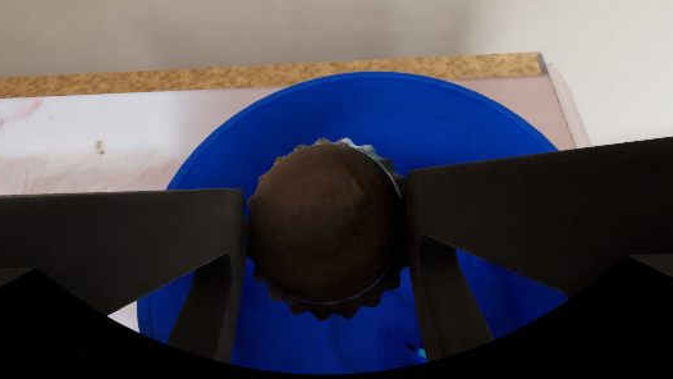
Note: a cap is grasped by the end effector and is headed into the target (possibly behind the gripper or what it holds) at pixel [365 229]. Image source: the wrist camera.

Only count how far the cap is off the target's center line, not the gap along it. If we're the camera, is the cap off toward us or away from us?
toward us
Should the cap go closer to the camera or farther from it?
Farther
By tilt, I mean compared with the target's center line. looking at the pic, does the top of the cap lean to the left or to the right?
left
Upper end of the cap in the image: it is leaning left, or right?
left
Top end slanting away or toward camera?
toward
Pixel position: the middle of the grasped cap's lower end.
[328, 222]
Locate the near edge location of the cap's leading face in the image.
[345, 320]
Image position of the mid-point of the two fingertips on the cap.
[324, 215]
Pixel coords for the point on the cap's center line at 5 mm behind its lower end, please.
[322, 217]
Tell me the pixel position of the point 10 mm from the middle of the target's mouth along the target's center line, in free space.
[362, 203]
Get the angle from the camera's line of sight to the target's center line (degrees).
29°
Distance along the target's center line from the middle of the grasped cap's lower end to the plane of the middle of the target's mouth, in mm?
11 mm
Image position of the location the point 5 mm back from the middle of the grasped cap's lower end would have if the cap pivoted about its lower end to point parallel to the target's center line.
[325, 208]
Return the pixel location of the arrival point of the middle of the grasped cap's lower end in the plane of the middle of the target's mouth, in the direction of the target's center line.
[334, 251]
